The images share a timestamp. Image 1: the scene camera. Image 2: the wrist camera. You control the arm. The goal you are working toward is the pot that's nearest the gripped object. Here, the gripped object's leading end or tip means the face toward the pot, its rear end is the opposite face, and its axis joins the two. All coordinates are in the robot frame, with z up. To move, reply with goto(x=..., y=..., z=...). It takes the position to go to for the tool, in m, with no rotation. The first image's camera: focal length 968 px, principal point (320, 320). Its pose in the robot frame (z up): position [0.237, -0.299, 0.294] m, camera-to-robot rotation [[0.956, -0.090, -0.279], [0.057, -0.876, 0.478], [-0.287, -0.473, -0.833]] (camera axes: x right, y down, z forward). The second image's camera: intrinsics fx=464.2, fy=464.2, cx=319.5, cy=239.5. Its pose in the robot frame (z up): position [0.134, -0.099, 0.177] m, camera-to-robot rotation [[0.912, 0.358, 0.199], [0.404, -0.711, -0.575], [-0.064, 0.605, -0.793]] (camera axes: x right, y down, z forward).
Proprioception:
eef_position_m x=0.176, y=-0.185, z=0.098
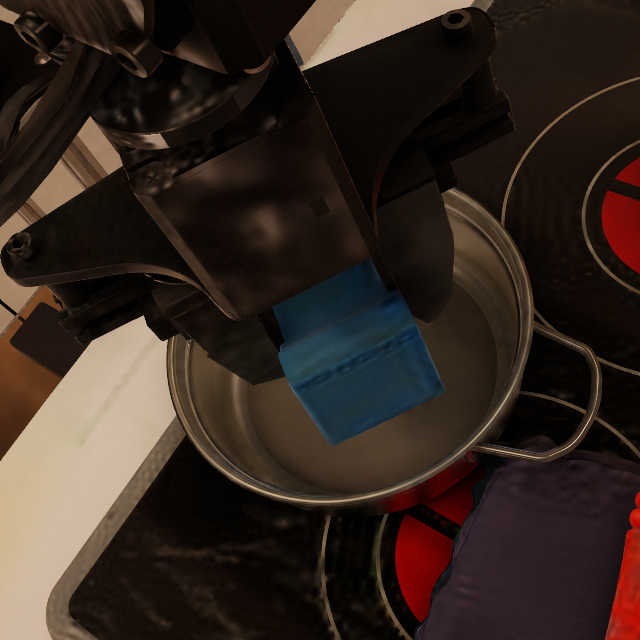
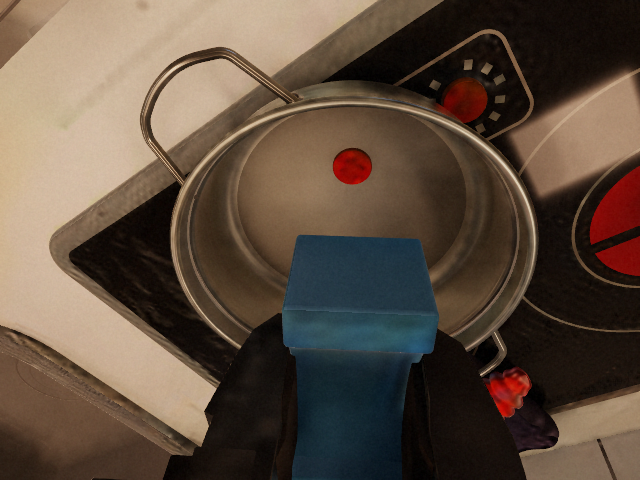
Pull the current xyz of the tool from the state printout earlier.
x=0.176, y=-0.185, z=0.098
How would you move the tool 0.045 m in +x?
goto(x=0.221, y=-0.185, z=0.098)
